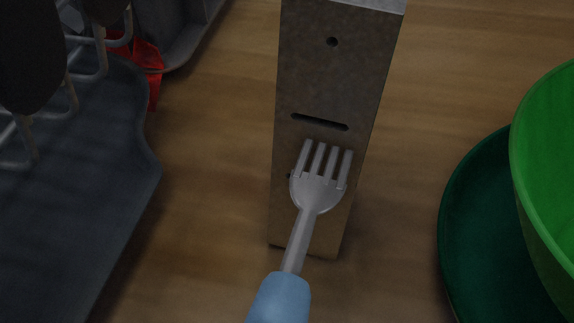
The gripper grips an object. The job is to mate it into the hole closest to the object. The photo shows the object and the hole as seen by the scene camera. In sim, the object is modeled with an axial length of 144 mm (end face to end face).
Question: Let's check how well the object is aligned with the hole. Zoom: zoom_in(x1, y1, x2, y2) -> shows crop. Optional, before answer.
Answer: zoom_in(160, 23, 460, 323)
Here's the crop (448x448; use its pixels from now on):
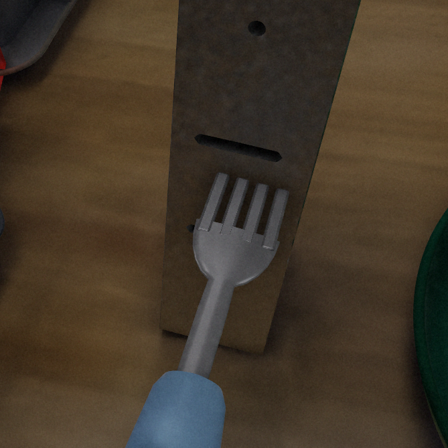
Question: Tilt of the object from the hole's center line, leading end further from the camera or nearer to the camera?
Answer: Further
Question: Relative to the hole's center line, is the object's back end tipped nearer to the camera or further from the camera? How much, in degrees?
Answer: Nearer, 5.3°
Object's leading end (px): [253, 182]
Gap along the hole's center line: 1.4 mm
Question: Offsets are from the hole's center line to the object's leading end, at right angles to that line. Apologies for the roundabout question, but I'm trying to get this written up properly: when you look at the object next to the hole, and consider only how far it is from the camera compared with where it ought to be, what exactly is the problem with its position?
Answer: It's too far from the camera
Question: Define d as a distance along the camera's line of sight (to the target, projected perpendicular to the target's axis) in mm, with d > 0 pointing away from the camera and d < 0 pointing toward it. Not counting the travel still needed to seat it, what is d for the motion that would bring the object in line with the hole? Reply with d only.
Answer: -8.2
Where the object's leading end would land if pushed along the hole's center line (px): [254, 178]
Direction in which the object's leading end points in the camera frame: [0.26, -0.67, 0.70]
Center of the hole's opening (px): [237, 147]
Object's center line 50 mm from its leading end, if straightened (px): [200, 366]
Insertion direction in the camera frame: [0.26, -0.73, 0.63]
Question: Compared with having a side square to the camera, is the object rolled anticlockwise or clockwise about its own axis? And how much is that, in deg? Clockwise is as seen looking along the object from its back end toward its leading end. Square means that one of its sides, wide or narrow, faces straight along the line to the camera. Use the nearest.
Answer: Anticlockwise, 2.5°
